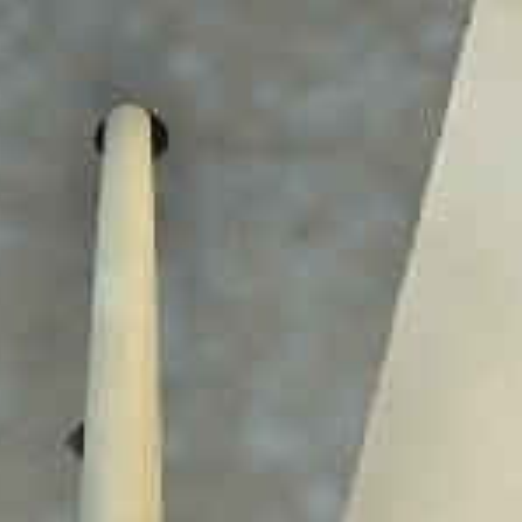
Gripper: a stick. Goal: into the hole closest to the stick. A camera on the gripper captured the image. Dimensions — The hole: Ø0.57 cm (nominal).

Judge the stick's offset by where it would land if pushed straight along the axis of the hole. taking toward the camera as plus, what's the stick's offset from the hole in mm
+2.1 mm

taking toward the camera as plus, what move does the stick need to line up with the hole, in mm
-2.1 mm

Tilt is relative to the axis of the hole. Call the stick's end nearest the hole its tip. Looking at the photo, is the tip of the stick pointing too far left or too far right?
It's pointing too far right.

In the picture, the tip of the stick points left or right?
right
